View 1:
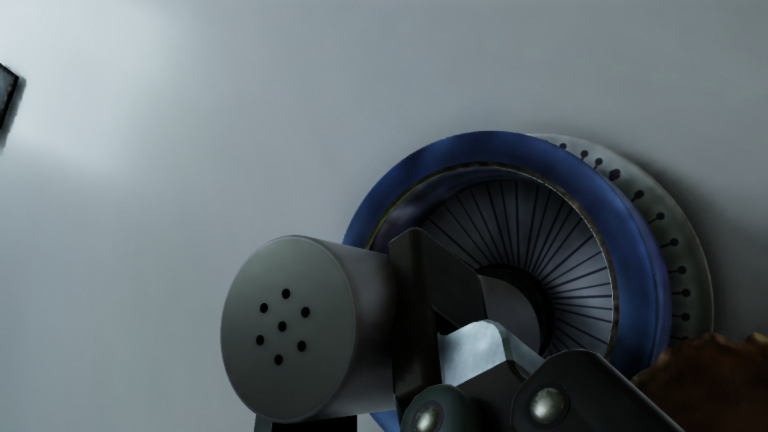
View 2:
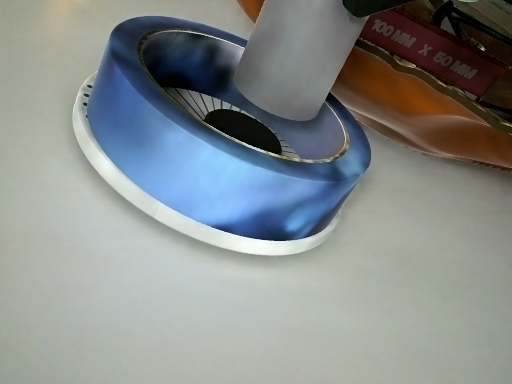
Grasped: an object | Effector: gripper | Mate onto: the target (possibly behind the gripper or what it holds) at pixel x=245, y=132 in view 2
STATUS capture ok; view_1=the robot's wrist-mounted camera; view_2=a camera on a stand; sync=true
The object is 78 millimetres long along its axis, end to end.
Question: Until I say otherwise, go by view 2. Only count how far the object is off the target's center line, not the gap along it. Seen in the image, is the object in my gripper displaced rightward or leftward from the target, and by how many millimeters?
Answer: Rightward, 3.1 mm
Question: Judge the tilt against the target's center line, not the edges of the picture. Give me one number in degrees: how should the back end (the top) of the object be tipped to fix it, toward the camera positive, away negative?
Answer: -3.5°
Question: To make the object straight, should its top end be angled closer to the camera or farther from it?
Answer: It should be angled farther from the camera.
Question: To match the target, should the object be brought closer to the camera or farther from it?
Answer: Closer
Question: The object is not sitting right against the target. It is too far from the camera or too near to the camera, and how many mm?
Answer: Too far from the camera, by 5.0 mm.
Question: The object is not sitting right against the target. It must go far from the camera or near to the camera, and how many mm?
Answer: Near to the camera, by 5.0 mm.
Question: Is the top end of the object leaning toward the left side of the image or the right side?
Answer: Left side
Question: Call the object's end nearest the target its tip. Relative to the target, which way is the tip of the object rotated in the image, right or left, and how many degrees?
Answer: Right, 2.8 degrees
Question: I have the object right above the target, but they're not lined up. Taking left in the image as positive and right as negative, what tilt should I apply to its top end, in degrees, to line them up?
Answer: -2.8°
